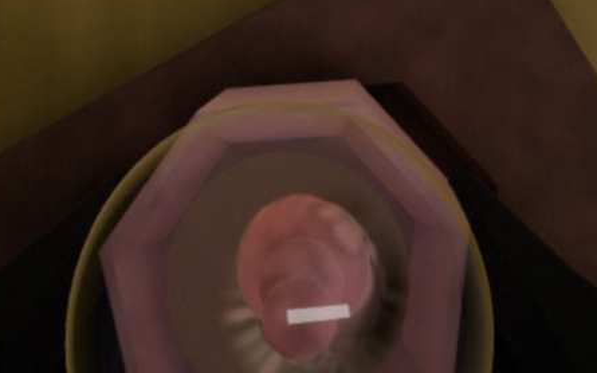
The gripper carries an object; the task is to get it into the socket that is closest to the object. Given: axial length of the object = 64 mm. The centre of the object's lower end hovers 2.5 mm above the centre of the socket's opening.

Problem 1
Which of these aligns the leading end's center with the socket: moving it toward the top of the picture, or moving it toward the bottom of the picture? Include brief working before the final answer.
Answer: Leading end at (300, 224), socket at (346, 236)
Gap along the axis ≈ 2.5 mm
Pushed straight in, it lands at (299, 222)
Its miss has a component of 15.2 px toward the top of the picture
Scale that way ≈ 6.44 px/mm
Offset = 15.2 / 6.44 = 2.4 mm
Answer: Down
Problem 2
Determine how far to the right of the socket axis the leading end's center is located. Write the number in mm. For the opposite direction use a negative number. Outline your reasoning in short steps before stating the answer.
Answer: Leading end at (300, 224), socket at (346, 236)
Gap along the axis ≈ 2.5 mm
Pushed straight in, it lands at (299, 222)
Its miss has a component of 46.5 px left
Scale that way ≈ 6.07 px/mm
Offset = 46.5 / 6.07 = 7.7 mm
Answer: -7.7
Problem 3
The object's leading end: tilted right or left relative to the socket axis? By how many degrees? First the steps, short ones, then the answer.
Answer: Leading end at (300, 224)
50 mm back along its center line: (287, 308)
If it were straight, that would be at (330, 305)
The difference has a component of 42.8 px left
At about 10.41 px/mm, that's 42.8 / 10.41 = 4.1 mm
Its rear end leans asin(4.1 / 50) = 5° that way, so its leading end points right
Answer: Right, 5 deg
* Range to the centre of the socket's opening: 13.2 cm
